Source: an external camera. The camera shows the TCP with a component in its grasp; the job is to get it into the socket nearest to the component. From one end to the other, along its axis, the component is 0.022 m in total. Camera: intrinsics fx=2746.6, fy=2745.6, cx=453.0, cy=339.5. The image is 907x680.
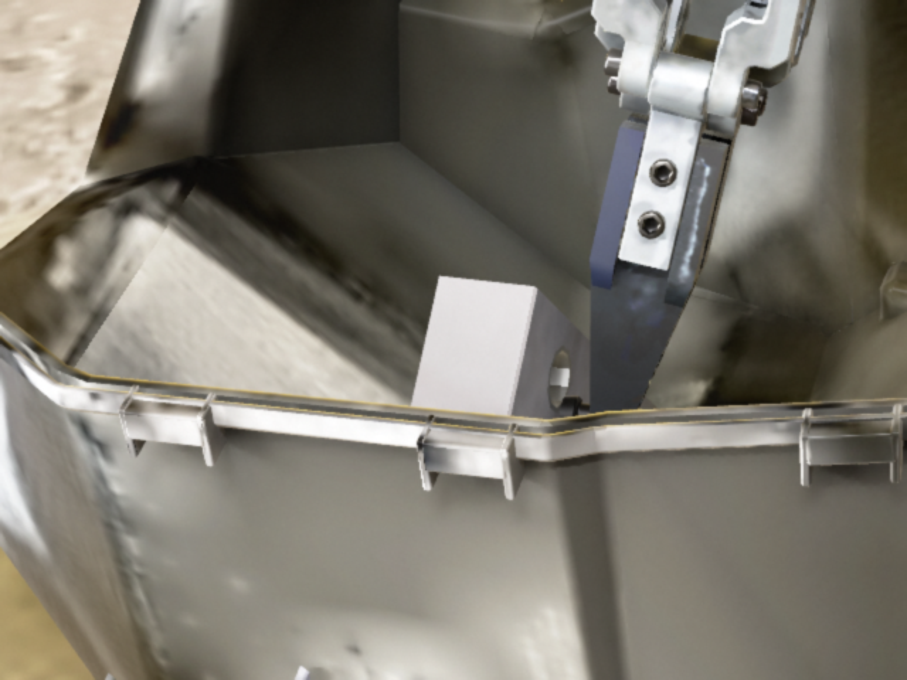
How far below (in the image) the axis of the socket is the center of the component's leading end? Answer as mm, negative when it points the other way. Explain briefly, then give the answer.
Leading end at x=563, y=412, socket at x=559, y=379
Gap along the axis ≈ 1.2 mm
Pushed straight in, it lands at x=558, y=412
Its miss has a component of 32.9 px down in the image
Scale that way ≈ 5.1 px/mm
Offset = 32.9 / 5.1 = 6.5 mm
Final answer: 6.5

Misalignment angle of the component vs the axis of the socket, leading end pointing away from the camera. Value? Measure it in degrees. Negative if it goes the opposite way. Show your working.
If it were straight, the component would be seen about 70° from end-on
It's seen about 76° from end-on
Its back end leans 76 - 70 = 6° farther from the camera, so its leading end points closer to the camera
Final answer: -6

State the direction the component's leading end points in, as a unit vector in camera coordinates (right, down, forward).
[-0.95, -0.09, 0.29]
